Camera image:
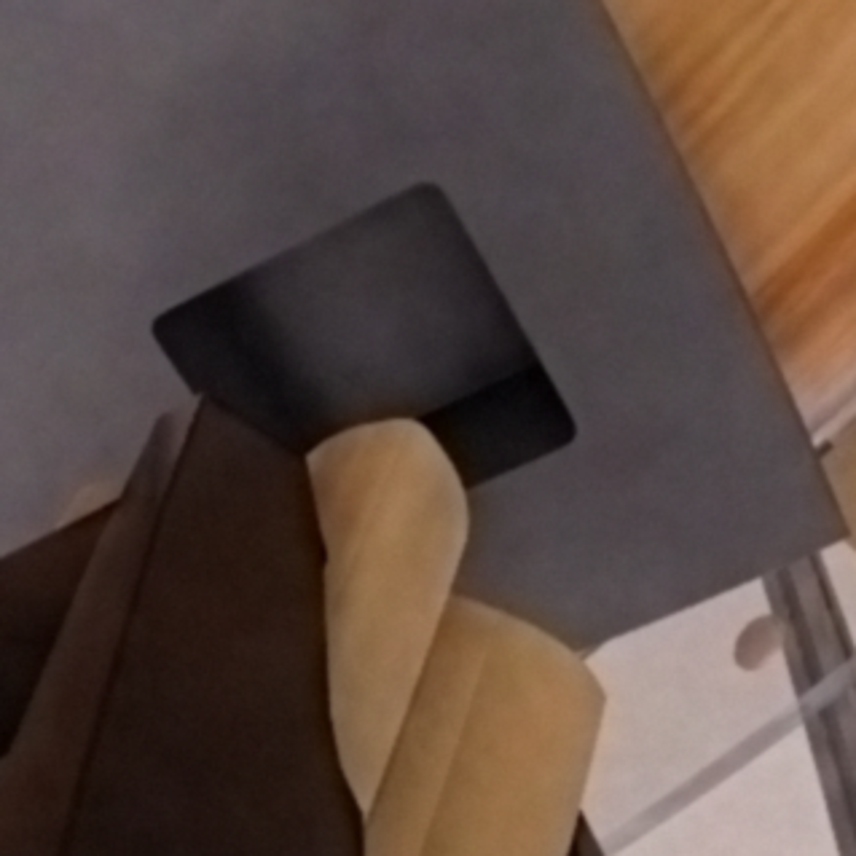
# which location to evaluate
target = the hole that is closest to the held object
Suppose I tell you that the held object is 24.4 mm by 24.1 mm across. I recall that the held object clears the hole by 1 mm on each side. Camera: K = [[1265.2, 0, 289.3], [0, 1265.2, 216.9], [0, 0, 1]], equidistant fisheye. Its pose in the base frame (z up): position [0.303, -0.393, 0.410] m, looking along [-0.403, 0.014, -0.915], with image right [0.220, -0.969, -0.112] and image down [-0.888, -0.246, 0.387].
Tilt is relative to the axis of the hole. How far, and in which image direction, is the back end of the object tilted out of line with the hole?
13° to the left
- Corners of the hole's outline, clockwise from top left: (142, 321), (433, 174), (584, 438), (307, 555)
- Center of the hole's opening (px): (366, 382)
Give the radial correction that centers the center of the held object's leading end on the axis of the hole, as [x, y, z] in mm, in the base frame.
[-4.0, -0.5, 0.0]
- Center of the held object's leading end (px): (341, 598)
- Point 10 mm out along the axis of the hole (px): (358, 450)
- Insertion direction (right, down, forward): [0.11, -0.39, 0.92]
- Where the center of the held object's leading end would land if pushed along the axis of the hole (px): (372, 338)
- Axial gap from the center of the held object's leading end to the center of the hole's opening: 31.6 mm
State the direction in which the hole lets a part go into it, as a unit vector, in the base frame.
[0.00, 0.00, -1.00]
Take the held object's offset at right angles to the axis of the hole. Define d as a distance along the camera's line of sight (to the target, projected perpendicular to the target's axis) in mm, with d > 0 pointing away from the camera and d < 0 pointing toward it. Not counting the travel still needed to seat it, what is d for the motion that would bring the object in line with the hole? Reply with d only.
4.0
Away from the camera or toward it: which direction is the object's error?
Toward the camera.
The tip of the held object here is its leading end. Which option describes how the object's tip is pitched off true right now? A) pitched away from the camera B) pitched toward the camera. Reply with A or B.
B
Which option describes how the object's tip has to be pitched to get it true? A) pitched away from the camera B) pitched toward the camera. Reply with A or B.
A
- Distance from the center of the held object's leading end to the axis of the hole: 4.0 mm
